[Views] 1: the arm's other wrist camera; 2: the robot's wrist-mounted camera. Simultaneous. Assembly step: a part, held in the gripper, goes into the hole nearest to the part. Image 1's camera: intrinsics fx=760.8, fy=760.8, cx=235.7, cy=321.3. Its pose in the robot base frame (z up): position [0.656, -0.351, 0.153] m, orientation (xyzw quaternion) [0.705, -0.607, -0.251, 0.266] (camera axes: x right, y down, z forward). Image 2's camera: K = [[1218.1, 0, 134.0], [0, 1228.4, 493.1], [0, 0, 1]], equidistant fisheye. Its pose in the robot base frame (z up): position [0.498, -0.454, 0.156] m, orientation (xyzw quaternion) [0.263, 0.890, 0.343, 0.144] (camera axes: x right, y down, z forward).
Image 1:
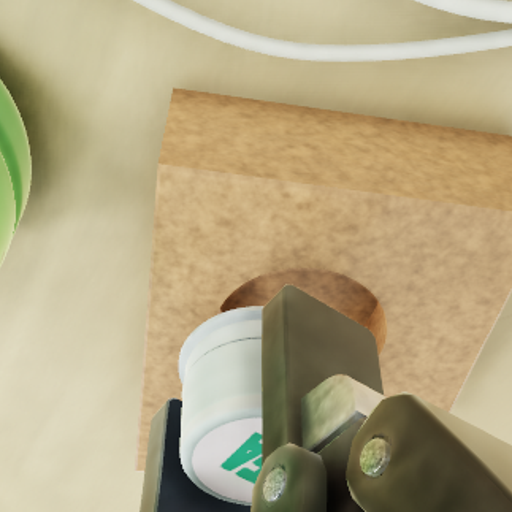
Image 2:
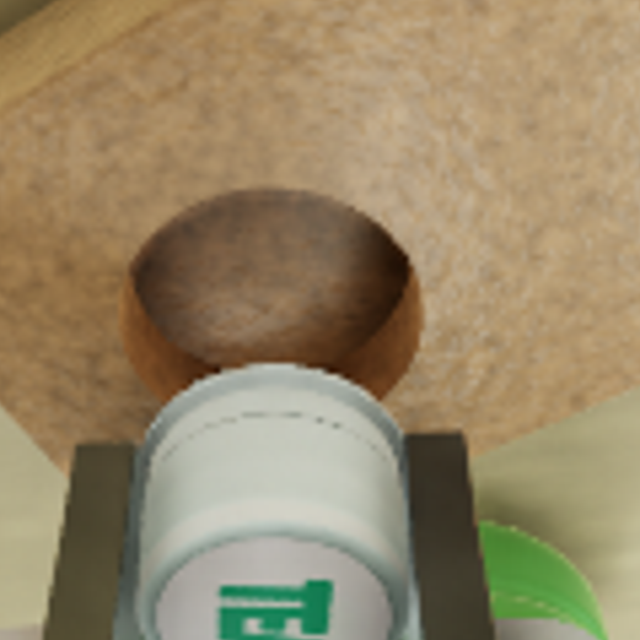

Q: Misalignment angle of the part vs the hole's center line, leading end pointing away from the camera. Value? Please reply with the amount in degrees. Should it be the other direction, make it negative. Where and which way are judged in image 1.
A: -0.4
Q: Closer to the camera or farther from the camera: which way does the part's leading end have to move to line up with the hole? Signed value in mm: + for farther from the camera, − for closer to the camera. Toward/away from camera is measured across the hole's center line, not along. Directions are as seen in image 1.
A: 7.0
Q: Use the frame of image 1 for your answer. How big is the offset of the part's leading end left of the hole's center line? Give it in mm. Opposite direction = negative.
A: 8.3
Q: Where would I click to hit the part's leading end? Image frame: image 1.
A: (260, 366)
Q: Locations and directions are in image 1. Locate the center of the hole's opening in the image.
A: (299, 335)
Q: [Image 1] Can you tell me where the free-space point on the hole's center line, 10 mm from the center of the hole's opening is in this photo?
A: (301, 367)
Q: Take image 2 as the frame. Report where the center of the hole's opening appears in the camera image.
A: (271, 322)
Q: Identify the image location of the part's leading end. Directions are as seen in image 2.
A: (274, 474)
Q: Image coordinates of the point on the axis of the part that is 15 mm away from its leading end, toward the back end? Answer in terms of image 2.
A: (274, 564)
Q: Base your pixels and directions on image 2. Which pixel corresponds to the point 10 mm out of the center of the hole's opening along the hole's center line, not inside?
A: (272, 371)
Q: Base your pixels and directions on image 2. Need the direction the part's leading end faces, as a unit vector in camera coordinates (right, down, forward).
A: [0.08, -0.67, 0.73]
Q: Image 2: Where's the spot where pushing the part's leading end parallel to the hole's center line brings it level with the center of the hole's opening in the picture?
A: (272, 390)
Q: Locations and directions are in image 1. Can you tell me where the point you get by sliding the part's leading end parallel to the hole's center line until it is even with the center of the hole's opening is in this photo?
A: (261, 312)
